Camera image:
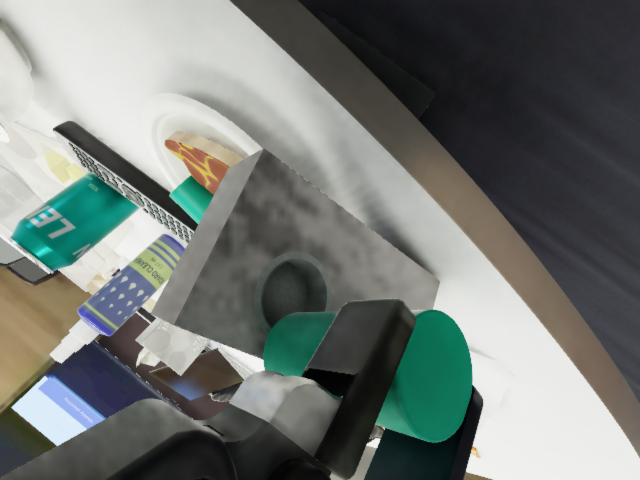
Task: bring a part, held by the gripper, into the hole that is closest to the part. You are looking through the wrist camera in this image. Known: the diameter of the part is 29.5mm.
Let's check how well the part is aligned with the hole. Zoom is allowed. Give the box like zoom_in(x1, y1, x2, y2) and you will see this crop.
zoom_in(180, 190, 470, 480)
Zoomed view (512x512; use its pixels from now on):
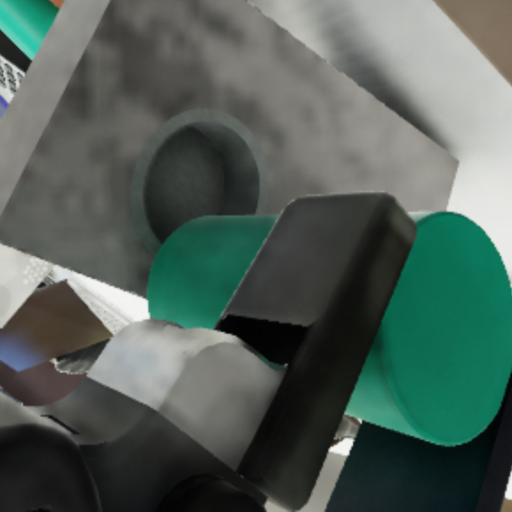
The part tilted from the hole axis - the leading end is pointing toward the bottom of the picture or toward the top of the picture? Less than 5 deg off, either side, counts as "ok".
down
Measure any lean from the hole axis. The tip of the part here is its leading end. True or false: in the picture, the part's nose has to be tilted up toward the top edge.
True
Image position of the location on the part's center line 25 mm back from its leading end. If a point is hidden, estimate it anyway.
x=287, y=299
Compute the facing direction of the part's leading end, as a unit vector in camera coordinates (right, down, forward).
[-0.60, 0.17, 0.78]
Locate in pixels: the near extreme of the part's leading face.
x=147, y=276
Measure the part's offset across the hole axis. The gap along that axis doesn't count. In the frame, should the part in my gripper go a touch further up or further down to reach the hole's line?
up
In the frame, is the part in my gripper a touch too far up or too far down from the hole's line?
down
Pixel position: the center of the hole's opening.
x=205, y=189
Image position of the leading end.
x=209, y=288
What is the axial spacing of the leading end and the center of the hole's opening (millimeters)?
9.7
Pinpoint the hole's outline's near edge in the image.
x=146, y=172
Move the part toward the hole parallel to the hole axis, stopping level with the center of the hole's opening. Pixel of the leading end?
x=185, y=279
